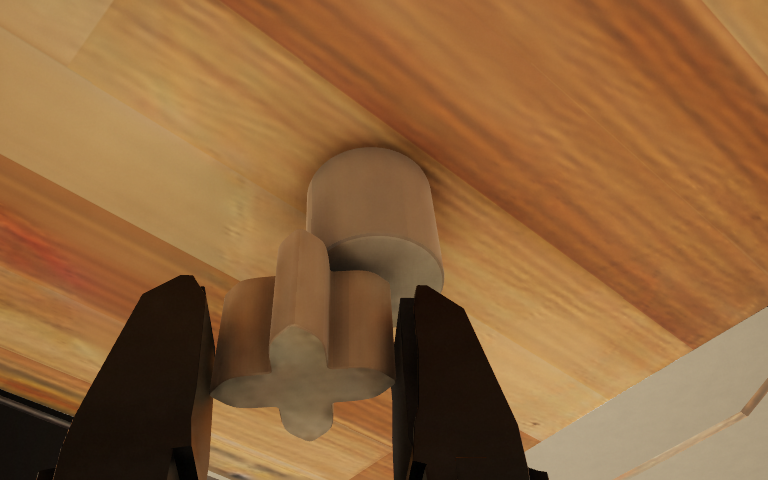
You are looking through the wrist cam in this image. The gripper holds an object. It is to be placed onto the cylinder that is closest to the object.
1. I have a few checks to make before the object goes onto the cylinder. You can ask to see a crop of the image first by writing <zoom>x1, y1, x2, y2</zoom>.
<zoom>120, 70, 530, 480</zoom>
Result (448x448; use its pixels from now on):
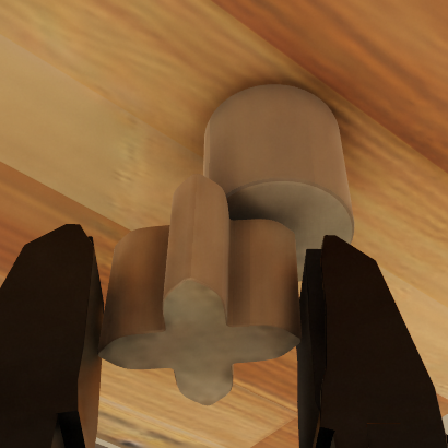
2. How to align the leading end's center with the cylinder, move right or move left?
right
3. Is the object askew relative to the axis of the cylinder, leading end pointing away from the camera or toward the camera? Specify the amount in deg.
away, 1°
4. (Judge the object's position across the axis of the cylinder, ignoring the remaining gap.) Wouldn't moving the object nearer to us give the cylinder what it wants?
No
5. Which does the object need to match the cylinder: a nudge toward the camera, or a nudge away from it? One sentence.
It needs a nudge away from the camera.
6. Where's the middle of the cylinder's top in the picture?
x=278, y=236
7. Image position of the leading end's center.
x=204, y=240
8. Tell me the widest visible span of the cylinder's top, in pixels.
153 px
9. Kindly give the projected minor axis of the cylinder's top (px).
107 px
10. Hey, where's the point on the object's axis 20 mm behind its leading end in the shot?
x=200, y=326
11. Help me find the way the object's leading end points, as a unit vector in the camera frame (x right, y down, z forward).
[-0.04, -0.67, 0.75]
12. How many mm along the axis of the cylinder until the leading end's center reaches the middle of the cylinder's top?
2.2 mm
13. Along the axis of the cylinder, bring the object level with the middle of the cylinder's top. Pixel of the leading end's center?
x=205, y=232
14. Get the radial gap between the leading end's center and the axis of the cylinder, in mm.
13.9 mm
